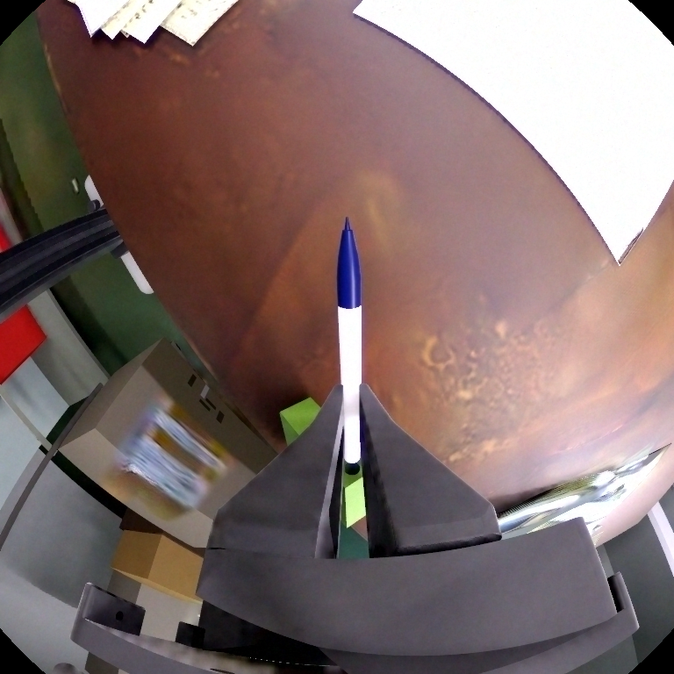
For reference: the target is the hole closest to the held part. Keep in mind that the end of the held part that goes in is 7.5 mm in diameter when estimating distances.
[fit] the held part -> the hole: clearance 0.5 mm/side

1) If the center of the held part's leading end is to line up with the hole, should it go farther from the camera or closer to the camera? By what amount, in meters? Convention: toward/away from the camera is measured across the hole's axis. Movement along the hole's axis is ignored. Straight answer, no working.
0.0031 m farther
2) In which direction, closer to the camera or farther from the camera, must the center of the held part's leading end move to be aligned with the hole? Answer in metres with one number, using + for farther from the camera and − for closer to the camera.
+0.0031
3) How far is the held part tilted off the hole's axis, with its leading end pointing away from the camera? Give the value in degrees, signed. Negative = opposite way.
-1
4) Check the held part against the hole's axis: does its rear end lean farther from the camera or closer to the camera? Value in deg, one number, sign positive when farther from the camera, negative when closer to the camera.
+1
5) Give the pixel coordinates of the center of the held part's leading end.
[352, 456]
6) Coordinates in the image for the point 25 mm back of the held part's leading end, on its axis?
[351, 421]
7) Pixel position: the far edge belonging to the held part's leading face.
[352, 450]
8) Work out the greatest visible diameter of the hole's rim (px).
16
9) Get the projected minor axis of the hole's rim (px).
13
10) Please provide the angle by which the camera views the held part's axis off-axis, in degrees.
37
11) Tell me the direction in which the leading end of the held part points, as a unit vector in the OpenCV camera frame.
[0.04, 0.86, 0.51]
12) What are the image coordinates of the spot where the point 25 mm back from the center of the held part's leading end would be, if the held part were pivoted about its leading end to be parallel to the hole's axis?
[351, 422]
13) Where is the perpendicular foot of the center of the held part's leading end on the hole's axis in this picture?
[351, 451]
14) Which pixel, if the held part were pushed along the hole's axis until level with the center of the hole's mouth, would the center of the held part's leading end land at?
[352, 473]
